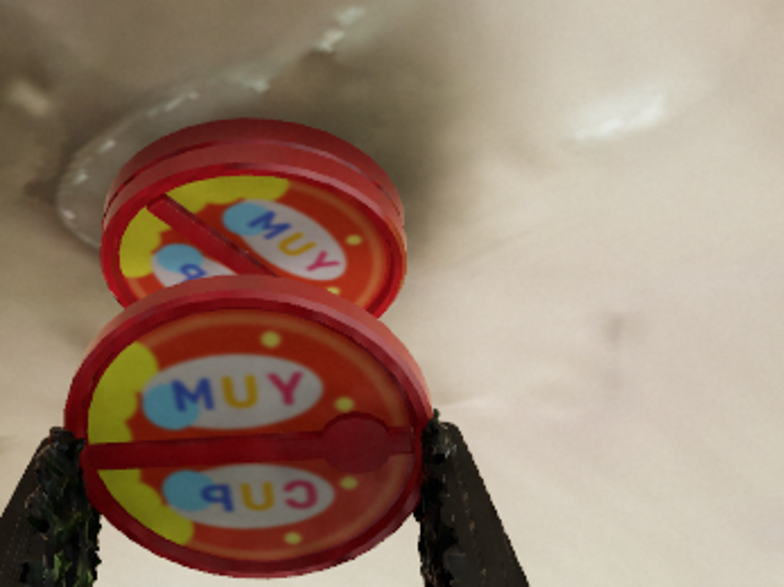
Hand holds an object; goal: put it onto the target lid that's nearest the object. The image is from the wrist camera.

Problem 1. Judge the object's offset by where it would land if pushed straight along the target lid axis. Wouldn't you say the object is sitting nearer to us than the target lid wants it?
Yes

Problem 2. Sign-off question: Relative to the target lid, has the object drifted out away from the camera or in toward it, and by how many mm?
In toward the camera, 10 mm

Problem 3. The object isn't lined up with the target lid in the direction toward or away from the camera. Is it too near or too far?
Too near

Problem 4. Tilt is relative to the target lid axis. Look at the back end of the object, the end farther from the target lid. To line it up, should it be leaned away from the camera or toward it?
Away

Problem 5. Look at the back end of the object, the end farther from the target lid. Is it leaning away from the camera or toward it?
Toward it

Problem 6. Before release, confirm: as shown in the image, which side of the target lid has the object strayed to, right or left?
Right

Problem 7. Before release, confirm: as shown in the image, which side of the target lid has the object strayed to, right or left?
Right

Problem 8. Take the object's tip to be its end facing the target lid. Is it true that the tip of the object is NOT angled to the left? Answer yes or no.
yes
